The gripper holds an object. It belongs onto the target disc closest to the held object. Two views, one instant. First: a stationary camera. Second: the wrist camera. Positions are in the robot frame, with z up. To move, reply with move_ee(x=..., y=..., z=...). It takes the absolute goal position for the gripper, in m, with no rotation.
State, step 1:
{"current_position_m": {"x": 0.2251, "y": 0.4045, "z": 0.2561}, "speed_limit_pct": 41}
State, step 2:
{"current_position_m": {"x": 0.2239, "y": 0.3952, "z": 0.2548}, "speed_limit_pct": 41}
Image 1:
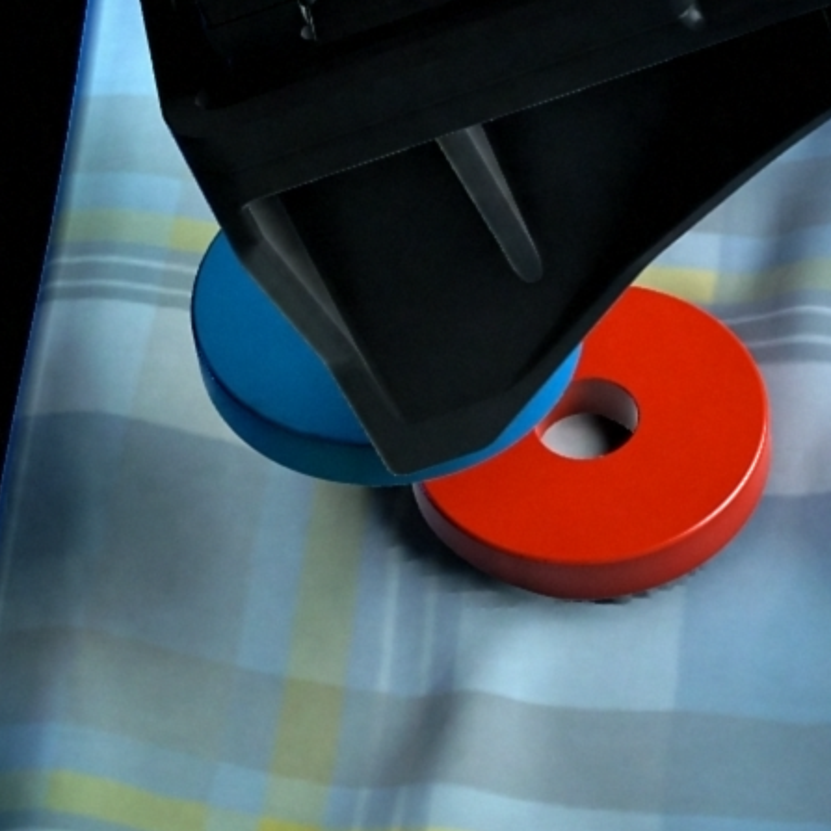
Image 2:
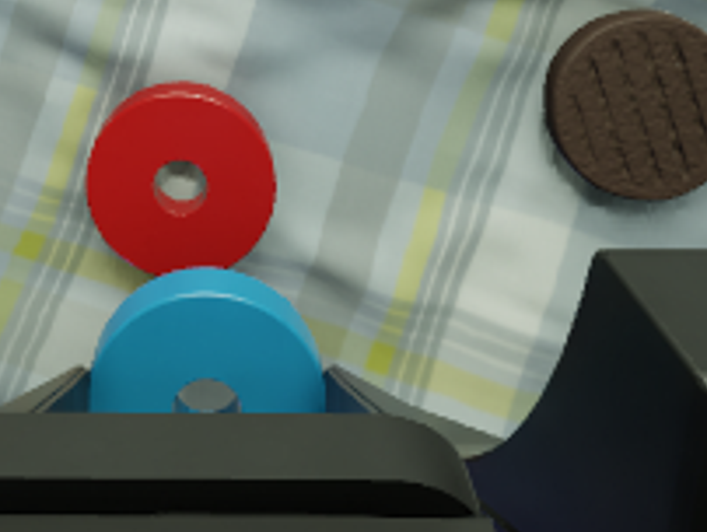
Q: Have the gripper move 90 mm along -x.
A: move_ee(x=0.1339, y=0.3952, z=0.2548)
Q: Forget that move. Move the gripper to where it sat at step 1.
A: move_ee(x=0.2251, y=0.4045, z=0.2561)
